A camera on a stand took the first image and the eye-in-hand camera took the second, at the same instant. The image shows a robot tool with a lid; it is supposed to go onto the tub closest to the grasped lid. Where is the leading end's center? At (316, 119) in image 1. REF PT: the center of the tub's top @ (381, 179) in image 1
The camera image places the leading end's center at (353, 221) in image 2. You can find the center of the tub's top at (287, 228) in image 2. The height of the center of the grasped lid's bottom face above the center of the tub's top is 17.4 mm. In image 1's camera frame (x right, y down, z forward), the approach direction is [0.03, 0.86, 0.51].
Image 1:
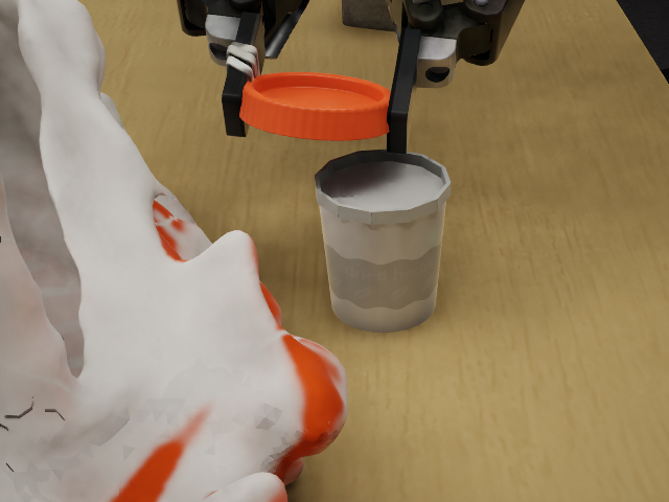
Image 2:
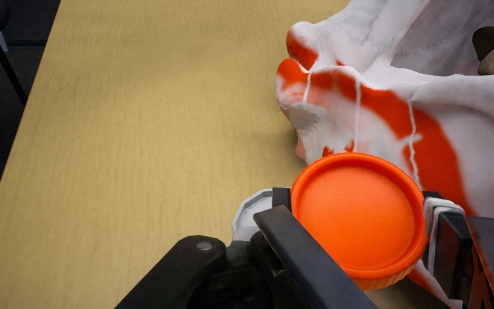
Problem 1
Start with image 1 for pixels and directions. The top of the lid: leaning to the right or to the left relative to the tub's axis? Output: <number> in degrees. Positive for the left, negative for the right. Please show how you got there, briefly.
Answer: Leading end at (316, 119)
10 mm back along its center line: (318, 90)
If it were straight, that would be at (315, 91)
The difference has a component of 3.3 px to the right
At about 3.04 px/mm, that's 3.3 / 3.04 = 1.1 mm
Its top leans asin(1.1 / 10) = 6° that way, so its leading end points to the left
So: -6

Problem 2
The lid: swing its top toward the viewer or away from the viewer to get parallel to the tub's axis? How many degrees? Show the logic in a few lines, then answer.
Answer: If it were straight, the lid would be seen about 65° from end-on
It's seen about 75° from end-on
Its top leans 75 - 65 = 10° away from the viewer, so its leading end points toward the viewer
So: Toward, 10 degrees

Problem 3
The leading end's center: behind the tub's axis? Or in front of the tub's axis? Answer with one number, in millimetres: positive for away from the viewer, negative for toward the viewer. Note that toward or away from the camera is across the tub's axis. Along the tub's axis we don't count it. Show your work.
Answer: Image 1: leading end at (316, 119), tub at (381, 179)
Image 2: leading end at (353, 221), tub at (287, 228)
Let g be the gap along the axis, d the offset away from image 1's camera, and s the offset to the right in image 1
s ≈ -21.1 mm
In image 1 it looks 20.1 mm out along the axis: 0.89 g + 0.46 d + 0.01 s = 20.1
In image 2 it looks 7.9 mm out along the axis: 0.6 g - 0.76 d - 0.27 s = 7.9
Solving: g = 17.3 mm, d = 10.7 mm
So: 10.7
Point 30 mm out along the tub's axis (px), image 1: (380, 95)
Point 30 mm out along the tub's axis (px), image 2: (297, 179)
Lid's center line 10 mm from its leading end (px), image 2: (358, 209)
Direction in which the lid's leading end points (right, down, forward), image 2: [0.03, 0.56, 0.83]
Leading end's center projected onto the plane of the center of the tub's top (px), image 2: (343, 247)
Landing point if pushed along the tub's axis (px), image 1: (318, 166)

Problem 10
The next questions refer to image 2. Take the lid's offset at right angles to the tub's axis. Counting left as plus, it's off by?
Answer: -23.6 mm
